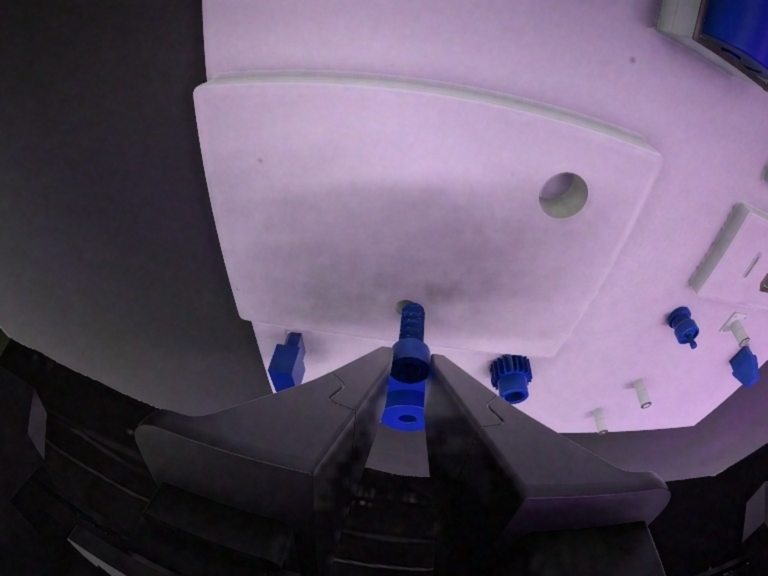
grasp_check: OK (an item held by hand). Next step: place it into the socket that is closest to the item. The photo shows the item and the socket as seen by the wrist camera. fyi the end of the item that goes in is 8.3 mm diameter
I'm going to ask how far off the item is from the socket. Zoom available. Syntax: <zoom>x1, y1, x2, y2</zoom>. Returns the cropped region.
<zoom>340, 240, 520, 420</zoom>
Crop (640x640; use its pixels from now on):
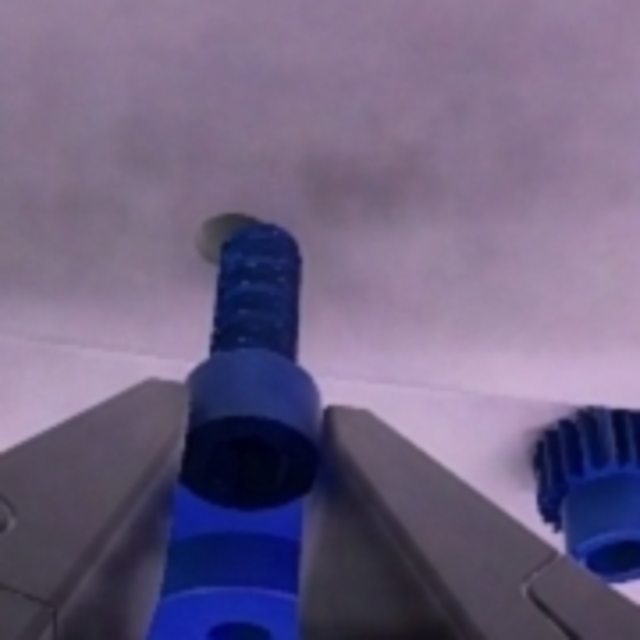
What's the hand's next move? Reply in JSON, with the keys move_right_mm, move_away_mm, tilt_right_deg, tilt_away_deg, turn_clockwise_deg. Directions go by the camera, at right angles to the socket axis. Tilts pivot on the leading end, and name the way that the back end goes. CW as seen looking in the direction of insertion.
{"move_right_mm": -2.9, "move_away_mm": 8.6, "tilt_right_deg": 0, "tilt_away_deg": 7, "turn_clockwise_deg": 0}
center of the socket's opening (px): (235, 243)
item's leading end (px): (261, 254)
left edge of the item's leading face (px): (220, 251)
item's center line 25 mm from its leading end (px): (252, 435)
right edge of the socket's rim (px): (275, 245)
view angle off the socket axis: 46°
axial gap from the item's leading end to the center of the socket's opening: 9.5 mm
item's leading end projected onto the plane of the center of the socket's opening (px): (264, 189)
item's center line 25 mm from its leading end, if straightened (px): (249, 458)
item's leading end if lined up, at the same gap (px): (230, 307)
